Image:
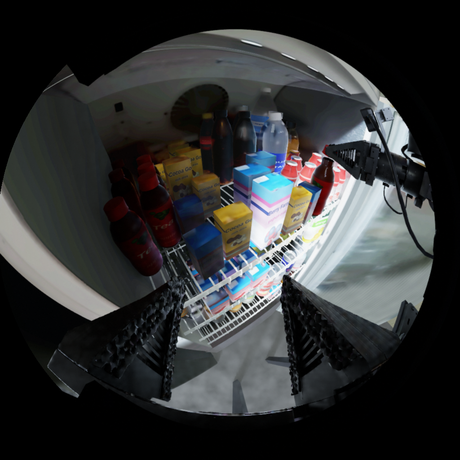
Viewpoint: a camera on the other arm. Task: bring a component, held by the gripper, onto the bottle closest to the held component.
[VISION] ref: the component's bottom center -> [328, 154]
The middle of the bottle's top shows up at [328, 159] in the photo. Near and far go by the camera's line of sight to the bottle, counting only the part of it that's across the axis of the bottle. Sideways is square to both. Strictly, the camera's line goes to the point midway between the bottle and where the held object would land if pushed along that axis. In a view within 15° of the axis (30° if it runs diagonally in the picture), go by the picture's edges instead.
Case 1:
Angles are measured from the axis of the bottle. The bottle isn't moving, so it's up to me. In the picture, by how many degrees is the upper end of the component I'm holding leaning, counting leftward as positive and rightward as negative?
-10°

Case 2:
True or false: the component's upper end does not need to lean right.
true
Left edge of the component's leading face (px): [321, 151]
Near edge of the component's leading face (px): [328, 156]
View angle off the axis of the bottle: 75°
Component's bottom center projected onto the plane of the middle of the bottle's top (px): [327, 158]
